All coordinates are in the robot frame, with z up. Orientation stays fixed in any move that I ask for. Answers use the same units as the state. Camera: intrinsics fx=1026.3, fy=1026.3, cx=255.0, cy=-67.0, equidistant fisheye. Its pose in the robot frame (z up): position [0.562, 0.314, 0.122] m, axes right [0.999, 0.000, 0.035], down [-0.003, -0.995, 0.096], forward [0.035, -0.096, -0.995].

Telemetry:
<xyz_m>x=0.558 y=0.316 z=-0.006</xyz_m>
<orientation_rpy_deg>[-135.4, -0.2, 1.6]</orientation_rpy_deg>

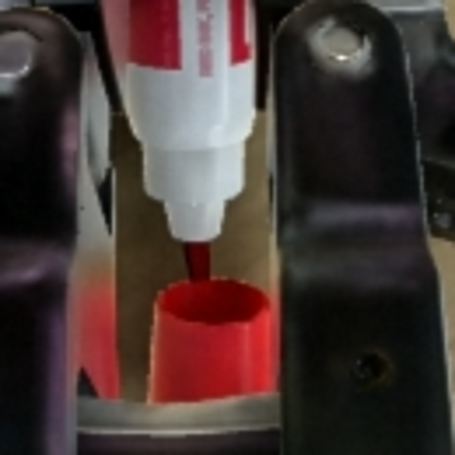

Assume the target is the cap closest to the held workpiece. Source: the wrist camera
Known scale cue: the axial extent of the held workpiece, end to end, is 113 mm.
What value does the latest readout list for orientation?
[-135.4, -0.2, 1.6]

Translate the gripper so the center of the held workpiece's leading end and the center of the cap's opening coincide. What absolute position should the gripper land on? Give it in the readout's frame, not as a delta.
x=0.560 y=0.313 z=-0.004

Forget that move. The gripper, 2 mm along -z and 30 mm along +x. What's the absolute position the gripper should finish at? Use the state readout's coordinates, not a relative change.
x=0.588 y=0.316 z=-0.008
